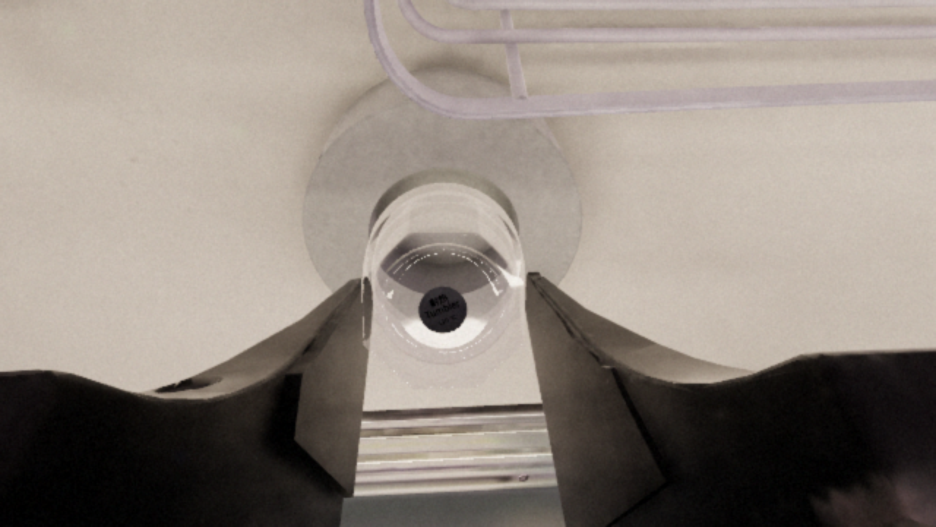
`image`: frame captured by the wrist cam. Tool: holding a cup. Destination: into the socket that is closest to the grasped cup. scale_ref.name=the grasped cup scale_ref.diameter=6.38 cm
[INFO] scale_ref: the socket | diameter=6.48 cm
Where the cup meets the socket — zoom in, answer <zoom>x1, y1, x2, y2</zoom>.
<zoom>150, 37, 640, 527</zoom>
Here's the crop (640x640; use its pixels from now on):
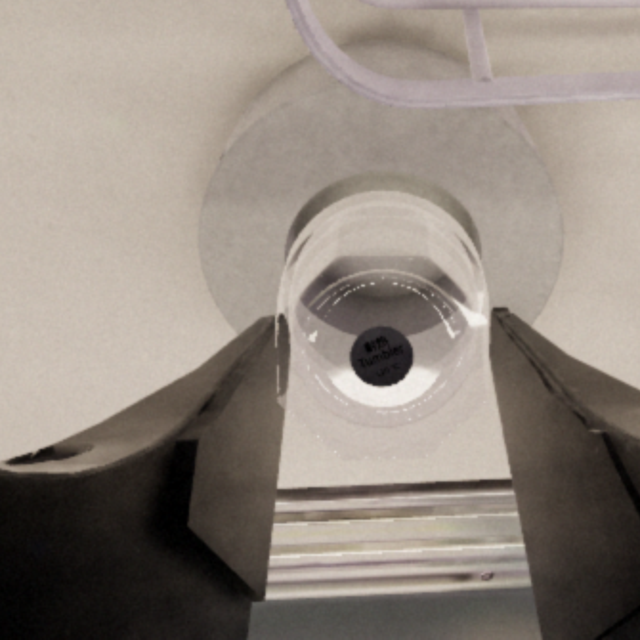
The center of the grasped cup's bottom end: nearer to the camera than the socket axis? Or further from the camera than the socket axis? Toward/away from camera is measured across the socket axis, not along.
further
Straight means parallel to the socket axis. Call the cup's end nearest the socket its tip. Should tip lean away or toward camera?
toward
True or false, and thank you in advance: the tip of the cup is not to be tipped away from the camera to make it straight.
True
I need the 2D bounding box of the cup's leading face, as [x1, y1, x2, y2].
[282, 191, 483, 388]
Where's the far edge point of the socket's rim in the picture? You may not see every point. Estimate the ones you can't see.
[385, 338]
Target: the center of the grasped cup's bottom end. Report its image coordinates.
[384, 292]
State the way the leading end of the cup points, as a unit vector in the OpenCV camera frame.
[-0.04, -0.20, 0.98]
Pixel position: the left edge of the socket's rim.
[285, 264]
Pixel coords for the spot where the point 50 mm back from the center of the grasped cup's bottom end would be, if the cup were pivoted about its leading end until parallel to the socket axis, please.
[386, 405]
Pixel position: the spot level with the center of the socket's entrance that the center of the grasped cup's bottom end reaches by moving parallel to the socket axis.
[383, 269]
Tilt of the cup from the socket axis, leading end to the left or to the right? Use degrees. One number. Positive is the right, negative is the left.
+0.3
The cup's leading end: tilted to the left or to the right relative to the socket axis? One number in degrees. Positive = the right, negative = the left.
+0.3
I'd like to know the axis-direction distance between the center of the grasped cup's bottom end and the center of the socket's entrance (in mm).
13.3 mm
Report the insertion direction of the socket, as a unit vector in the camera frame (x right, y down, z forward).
[-0.05, -0.58, 0.82]
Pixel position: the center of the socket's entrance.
[384, 262]
